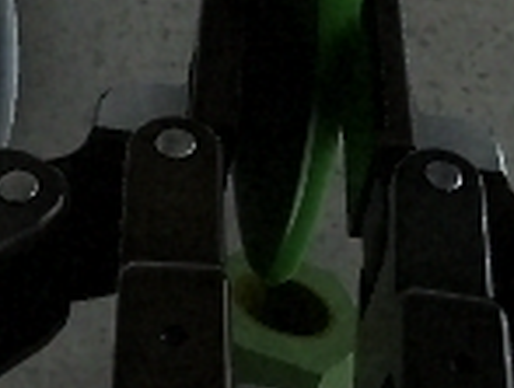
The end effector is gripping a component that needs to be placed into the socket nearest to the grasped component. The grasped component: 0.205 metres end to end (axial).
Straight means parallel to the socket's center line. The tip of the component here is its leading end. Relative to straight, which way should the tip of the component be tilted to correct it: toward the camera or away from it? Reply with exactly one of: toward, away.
toward
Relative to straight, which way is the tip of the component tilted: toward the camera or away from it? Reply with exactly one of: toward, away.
away
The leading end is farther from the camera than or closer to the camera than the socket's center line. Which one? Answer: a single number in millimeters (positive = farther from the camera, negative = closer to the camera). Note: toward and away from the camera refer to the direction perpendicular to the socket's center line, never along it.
-1.2
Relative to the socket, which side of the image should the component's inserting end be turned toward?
Left
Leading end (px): (272, 279)
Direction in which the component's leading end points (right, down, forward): [-0.06, 0.80, 0.59]
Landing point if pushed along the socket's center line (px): (264, 300)
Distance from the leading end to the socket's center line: 4.2 mm
